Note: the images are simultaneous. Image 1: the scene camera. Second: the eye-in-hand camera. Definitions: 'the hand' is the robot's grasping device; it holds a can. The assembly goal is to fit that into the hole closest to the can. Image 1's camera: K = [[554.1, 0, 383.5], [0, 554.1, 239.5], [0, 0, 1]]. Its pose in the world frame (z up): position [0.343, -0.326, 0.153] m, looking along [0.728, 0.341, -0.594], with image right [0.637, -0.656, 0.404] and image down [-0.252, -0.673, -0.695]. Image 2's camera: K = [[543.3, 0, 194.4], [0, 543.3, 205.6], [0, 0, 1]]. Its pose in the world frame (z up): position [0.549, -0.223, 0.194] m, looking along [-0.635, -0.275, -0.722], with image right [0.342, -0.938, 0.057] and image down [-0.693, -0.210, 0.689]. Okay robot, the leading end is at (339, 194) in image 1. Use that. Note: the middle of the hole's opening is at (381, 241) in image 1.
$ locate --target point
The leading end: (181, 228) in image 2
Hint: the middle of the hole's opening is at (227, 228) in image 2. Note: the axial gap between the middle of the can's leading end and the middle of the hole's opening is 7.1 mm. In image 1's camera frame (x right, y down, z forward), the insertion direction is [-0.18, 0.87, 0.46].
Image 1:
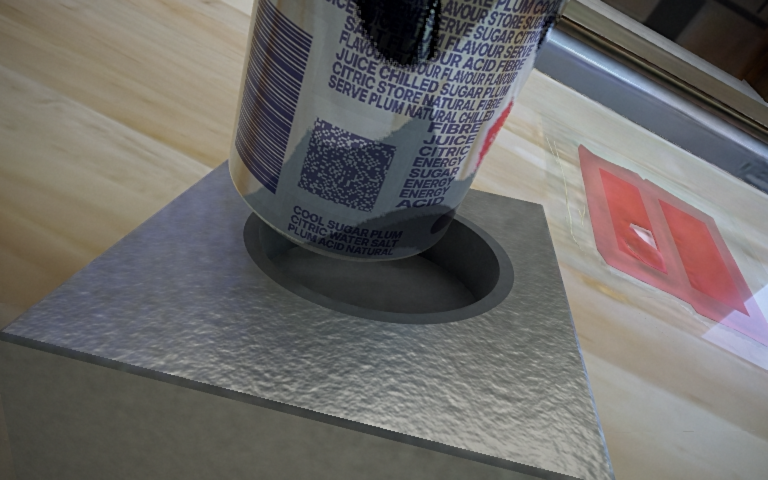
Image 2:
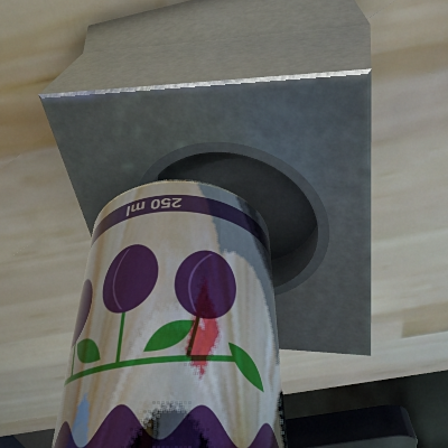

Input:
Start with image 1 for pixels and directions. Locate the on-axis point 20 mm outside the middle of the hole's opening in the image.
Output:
(397, 162)
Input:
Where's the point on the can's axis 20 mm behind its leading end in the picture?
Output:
(363, 124)
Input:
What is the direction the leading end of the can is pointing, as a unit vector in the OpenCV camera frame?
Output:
[-0.31, 0.70, 0.64]
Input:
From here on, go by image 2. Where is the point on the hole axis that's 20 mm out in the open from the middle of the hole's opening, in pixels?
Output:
(214, 271)
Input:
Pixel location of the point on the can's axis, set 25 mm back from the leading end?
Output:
(178, 297)
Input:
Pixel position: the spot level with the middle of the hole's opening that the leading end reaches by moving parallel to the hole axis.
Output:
(187, 215)
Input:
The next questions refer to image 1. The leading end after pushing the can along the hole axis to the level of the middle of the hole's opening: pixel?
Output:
(335, 220)
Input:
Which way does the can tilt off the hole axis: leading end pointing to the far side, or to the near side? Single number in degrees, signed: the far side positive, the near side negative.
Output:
14
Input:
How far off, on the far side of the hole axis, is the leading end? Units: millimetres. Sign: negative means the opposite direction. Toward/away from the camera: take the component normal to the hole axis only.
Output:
6.8
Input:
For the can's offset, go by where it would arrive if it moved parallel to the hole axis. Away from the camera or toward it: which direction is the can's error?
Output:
Away from the camera.
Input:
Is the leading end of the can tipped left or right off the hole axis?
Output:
left
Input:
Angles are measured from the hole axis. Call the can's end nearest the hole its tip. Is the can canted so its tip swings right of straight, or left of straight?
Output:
Left
